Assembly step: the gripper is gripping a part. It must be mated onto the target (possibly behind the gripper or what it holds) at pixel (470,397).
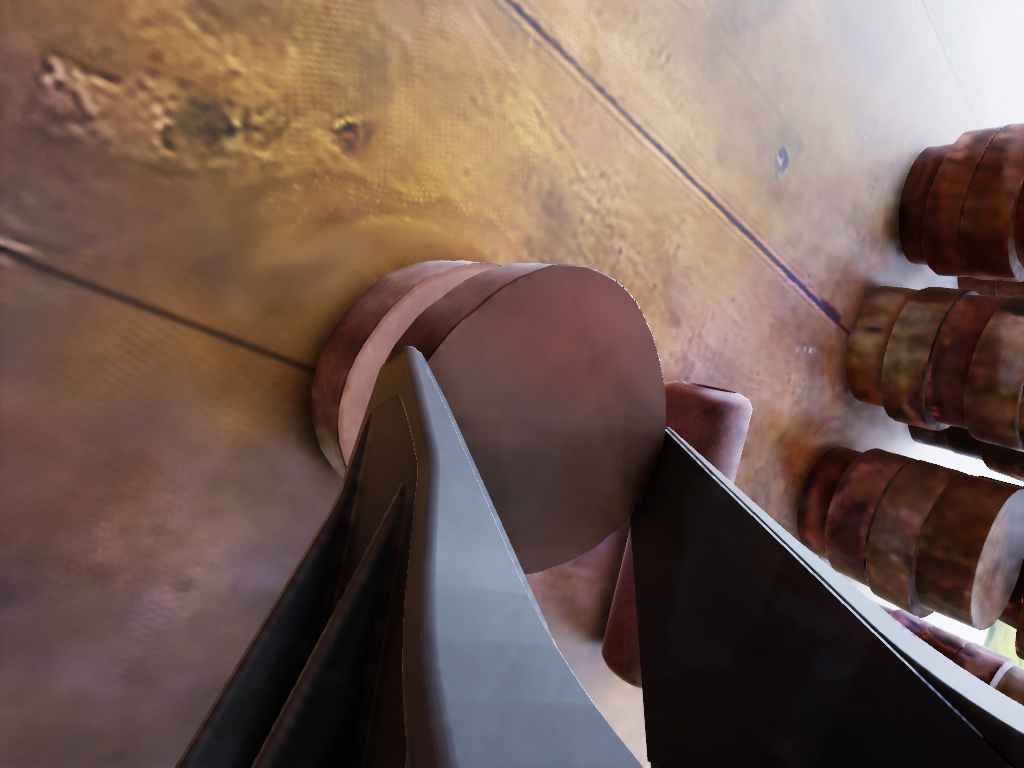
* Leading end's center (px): (505,407)
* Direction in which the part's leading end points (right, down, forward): [-0.46, -0.22, 0.86]
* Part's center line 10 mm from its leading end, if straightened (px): (531,418)
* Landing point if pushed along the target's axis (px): (471,394)
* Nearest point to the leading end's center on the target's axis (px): (503,411)
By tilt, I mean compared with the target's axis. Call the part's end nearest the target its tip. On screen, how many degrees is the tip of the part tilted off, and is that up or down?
4°, up
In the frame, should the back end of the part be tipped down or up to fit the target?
up
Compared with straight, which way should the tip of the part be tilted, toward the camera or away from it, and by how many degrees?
Toward the camera, 8°
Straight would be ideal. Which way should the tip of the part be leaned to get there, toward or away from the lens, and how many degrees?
Toward the lens, 8°
